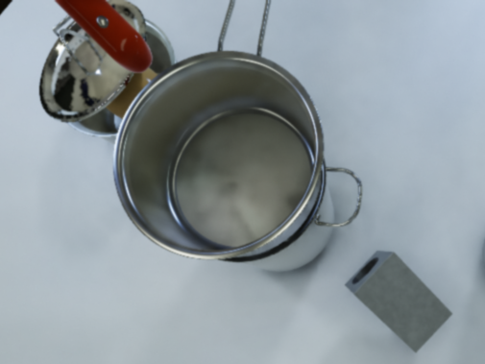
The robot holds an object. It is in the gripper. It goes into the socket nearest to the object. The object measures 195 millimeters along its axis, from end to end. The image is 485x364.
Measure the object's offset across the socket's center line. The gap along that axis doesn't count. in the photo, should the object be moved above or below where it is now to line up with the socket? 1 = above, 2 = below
1
